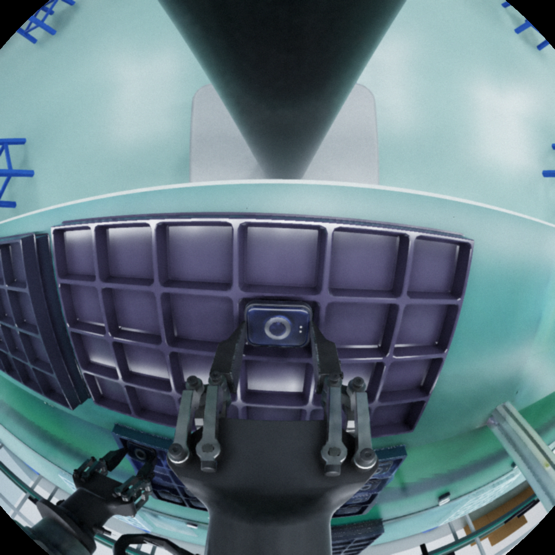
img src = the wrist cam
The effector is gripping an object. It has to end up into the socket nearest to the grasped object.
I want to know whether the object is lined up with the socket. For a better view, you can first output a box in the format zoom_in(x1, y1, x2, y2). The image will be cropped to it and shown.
zoom_in(230, 230, 400, 400)
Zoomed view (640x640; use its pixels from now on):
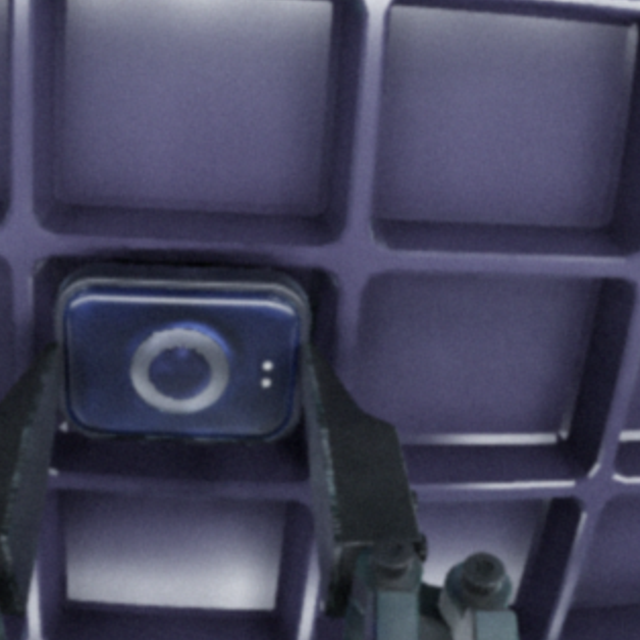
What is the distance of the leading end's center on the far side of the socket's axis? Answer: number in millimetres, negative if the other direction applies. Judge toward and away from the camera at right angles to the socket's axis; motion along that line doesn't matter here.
-12.3
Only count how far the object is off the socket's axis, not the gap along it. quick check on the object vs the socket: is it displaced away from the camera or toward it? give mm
toward the camera, 12.3 mm
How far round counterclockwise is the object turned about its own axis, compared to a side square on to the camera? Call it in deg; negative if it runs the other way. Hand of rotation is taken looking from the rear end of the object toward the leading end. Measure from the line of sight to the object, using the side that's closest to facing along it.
2
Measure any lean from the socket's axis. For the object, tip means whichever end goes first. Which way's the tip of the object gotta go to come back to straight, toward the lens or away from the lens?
Away
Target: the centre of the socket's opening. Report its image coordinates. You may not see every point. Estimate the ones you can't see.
(181, 378)
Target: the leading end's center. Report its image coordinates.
(181, 347)
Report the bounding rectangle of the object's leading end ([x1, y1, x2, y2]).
[59, 260, 306, 426]
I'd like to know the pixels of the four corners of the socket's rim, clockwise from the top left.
(29, 253), (344, 268), (318, 487), (34, 473)
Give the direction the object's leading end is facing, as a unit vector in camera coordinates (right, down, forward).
[0.03, -0.32, 0.95]
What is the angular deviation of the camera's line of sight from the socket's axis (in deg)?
27°
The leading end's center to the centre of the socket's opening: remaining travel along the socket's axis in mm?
9.5 mm
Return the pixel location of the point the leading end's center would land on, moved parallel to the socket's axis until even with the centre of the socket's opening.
(182, 329)
